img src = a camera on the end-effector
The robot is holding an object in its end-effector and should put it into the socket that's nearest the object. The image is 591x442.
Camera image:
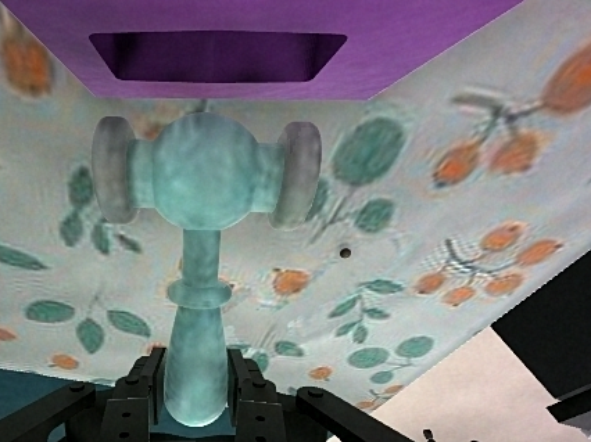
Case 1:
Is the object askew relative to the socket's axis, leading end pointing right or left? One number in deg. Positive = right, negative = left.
0
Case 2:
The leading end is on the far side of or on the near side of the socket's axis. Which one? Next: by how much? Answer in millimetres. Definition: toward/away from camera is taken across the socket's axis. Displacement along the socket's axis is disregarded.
Near side, 4 mm
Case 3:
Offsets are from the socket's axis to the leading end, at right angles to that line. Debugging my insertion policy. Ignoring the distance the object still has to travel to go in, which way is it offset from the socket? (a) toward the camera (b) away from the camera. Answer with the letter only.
a
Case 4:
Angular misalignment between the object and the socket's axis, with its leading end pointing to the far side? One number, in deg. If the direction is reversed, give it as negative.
-1
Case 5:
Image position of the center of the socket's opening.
[214, 61]
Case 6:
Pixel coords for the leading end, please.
[206, 113]
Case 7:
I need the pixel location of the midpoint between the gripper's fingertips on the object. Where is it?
[196, 370]
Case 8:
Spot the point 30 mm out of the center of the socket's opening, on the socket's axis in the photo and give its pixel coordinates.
[209, 166]
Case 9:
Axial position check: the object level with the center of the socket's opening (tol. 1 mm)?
No
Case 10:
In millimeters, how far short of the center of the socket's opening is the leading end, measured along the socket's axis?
15 mm
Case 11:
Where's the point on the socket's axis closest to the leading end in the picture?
[211, 117]
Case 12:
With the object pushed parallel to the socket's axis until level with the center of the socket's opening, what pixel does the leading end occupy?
[208, 55]
